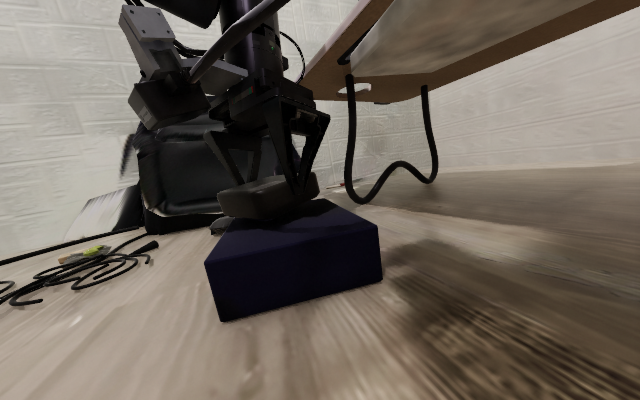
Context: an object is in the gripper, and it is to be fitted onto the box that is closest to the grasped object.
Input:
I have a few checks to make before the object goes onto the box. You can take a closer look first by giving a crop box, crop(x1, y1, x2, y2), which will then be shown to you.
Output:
crop(30, 20, 370, 360)
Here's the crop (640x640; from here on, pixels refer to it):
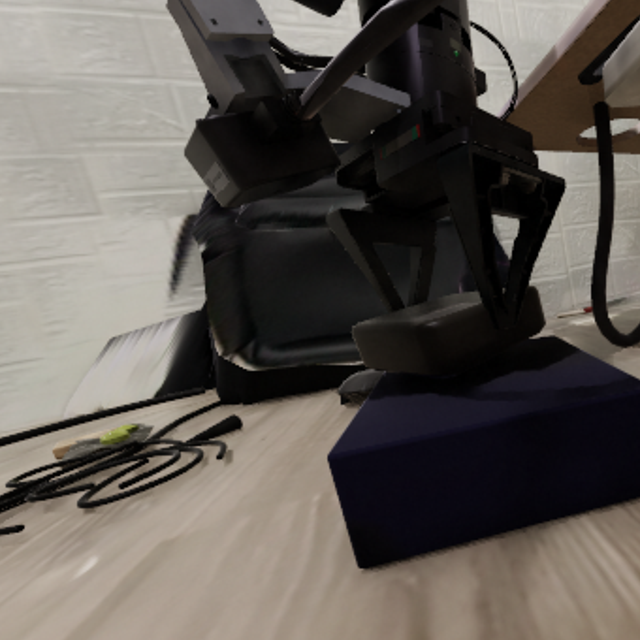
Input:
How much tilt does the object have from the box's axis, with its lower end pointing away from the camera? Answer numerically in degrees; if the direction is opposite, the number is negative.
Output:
4
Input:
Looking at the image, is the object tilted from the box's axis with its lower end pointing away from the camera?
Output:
yes
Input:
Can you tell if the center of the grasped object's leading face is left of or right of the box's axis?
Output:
left
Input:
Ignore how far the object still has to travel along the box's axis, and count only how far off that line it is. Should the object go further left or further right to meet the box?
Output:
right
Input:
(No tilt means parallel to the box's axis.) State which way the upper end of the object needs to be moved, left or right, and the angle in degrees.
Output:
Right, 4 degrees
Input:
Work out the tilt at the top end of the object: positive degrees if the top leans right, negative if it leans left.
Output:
-4°
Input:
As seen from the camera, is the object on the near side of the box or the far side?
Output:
far
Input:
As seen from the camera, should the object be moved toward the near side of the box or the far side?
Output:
near
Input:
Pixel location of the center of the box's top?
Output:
(479, 370)
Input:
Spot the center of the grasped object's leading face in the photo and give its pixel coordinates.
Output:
(458, 349)
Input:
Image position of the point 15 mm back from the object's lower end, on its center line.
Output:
(451, 326)
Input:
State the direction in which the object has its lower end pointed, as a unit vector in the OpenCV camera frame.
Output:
[0.20, 0.94, 0.26]
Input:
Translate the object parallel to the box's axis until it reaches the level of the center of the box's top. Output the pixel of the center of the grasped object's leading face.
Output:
(462, 368)
